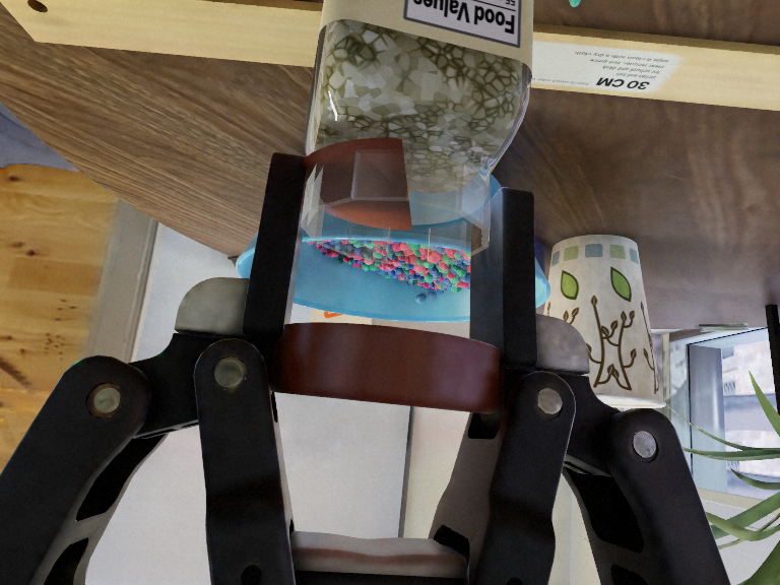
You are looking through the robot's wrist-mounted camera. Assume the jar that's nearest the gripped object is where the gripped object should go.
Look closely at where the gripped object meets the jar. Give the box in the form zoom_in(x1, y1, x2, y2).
zoom_in(230, 80, 600, 450)
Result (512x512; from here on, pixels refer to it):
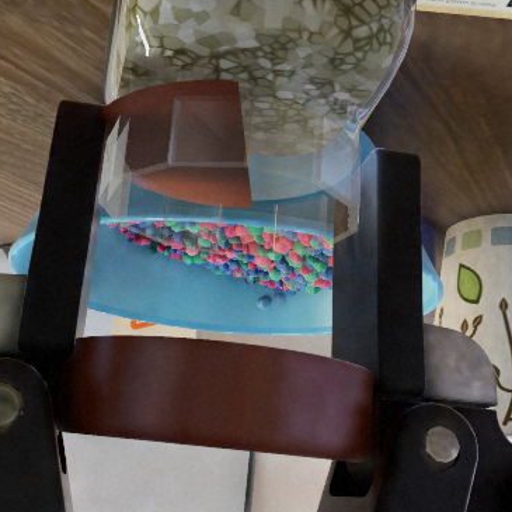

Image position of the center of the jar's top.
(229, 216)

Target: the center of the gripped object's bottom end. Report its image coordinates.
(217, 361)

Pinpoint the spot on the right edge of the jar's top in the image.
(359, 227)

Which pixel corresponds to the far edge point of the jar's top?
(226, 254)

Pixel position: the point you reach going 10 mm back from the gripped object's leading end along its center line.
(211, 431)

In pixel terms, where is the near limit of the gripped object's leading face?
(219, 339)

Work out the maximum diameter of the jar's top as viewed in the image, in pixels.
260 px

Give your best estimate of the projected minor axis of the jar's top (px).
93 px

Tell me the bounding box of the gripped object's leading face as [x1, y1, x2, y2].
[63, 334, 373, 381]

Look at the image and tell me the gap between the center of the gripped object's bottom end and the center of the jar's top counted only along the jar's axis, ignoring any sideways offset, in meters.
0.021 m

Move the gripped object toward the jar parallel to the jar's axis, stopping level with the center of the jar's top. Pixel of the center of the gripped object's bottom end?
(229, 223)

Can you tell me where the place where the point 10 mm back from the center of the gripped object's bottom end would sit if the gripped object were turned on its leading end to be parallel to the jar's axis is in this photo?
(211, 431)

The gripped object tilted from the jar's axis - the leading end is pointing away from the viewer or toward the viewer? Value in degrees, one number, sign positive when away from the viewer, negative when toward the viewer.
-2

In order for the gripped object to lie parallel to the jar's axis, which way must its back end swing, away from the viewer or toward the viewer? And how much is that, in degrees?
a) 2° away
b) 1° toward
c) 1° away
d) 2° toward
d

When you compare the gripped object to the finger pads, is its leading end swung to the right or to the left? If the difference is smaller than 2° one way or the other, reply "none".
none

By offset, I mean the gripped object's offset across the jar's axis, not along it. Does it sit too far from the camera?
Yes.

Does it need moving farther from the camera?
No.
